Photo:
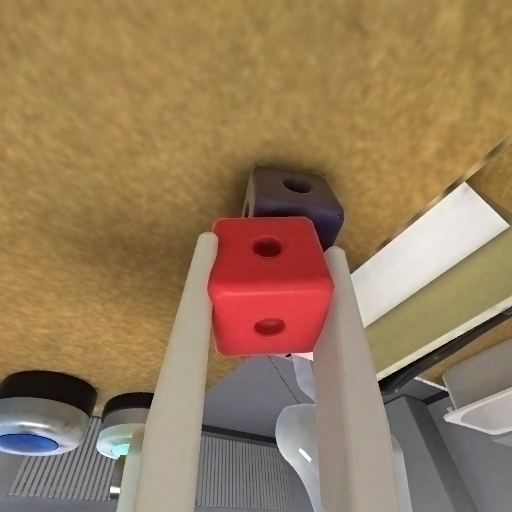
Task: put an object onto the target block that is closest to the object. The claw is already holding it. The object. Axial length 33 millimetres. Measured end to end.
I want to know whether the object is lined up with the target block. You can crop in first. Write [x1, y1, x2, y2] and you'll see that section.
[130, 120, 380, 370]
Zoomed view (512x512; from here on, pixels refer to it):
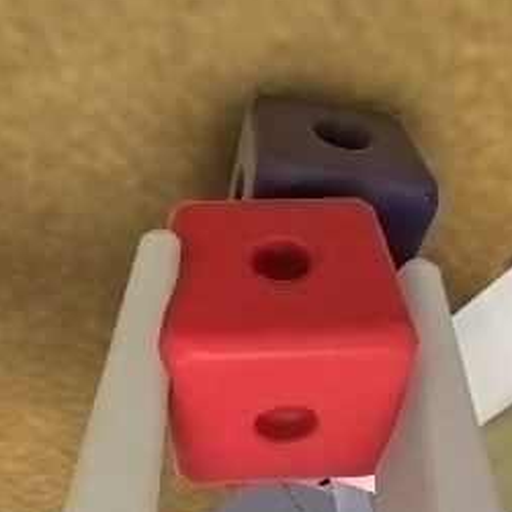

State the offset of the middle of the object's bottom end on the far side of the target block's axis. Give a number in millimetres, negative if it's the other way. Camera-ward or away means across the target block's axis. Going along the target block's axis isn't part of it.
-3

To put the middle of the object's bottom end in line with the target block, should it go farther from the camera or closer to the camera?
Farther

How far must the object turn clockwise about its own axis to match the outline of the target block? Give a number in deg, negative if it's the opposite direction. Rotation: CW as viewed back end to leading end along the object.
10.6

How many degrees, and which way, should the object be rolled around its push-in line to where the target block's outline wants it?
10.6° clockwise.

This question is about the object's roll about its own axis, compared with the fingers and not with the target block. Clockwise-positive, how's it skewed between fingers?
-9.4°

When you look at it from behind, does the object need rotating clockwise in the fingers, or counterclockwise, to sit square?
clockwise
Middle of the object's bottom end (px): [269, 270]
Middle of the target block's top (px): [331, 258]
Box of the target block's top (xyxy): [230, 169, 447, 328]
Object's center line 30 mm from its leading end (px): [284, 406]
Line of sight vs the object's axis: 41.0 degrees
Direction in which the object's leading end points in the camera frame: [-0.06, -0.66, 0.75]
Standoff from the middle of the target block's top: 4 mm
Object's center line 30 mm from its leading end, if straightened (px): [285, 404]
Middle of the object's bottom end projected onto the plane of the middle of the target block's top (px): [267, 257]
